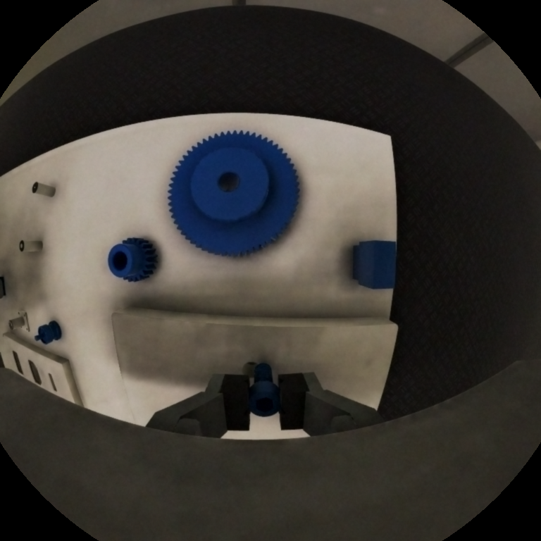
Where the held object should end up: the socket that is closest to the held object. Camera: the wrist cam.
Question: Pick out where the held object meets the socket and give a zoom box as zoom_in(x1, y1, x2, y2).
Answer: zoom_in(220, 330, 320, 430)
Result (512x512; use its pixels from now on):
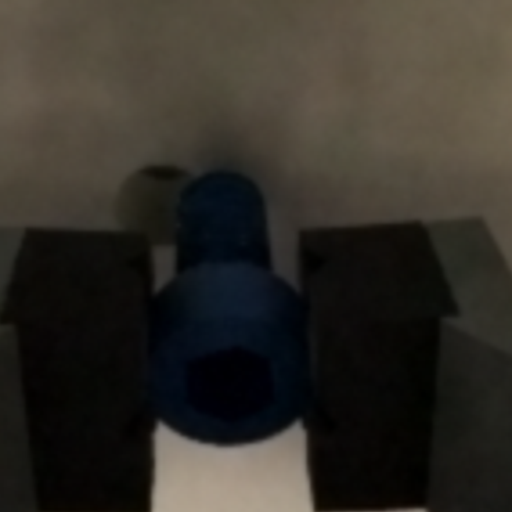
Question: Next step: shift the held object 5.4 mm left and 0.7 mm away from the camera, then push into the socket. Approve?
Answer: Yes. It's already straight, so go ahead.
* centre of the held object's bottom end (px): (220, 206)
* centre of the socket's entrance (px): (162, 207)
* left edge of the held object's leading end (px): (176, 205)
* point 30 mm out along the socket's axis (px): (151, 410)
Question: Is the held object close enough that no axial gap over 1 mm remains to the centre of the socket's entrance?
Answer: yes
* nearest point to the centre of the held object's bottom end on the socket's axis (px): (162, 211)
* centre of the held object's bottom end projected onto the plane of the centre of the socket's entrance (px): (220, 202)
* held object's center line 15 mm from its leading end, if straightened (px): (224, 295)
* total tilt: 1.0°
